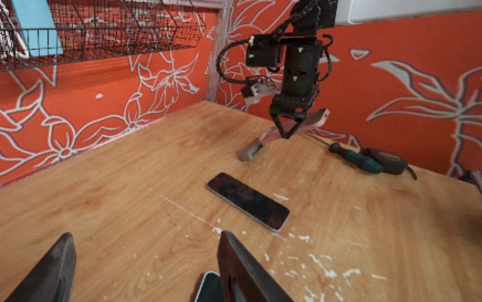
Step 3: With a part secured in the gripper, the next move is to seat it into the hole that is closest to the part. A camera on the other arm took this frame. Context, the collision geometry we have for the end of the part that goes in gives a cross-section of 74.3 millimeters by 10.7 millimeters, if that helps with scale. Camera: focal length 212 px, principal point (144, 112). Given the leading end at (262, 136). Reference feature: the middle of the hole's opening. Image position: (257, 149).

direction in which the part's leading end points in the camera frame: [-0.41, 0.38, 0.83]
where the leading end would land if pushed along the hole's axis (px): (257, 136)
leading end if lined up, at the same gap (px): (262, 149)
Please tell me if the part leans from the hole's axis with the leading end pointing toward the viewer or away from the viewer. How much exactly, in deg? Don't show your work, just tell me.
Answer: away, 12°
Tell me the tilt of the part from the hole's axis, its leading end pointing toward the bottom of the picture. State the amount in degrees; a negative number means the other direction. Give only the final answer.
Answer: 12
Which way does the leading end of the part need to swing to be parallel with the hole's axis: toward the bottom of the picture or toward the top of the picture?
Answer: up
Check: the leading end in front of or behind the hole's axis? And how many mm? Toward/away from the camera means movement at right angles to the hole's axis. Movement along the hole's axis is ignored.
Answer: Can't tell exactly from this view: probably between 6 mm in front and 20 mm behind. I'd look again from closer, or from another side.
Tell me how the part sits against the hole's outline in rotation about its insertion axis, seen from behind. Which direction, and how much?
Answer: Counterclockwise, 10 degrees
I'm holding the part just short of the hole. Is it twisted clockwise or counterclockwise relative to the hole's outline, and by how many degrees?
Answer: Counterclockwise, 10 degrees.
